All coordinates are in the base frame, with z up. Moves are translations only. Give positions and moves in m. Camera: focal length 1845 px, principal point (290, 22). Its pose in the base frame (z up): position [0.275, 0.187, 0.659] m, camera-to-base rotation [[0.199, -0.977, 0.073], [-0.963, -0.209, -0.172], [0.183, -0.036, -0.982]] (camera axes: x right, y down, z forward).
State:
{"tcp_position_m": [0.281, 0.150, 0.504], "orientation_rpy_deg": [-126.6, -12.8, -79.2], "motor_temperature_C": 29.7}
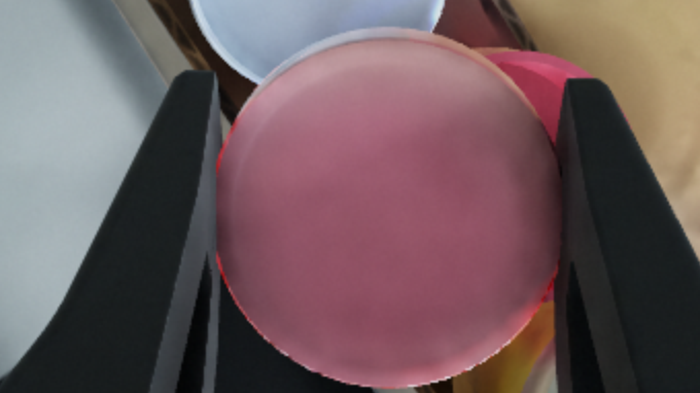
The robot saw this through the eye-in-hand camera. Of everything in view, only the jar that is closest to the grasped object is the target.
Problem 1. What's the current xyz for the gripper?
[0.281, 0.150, 0.504]
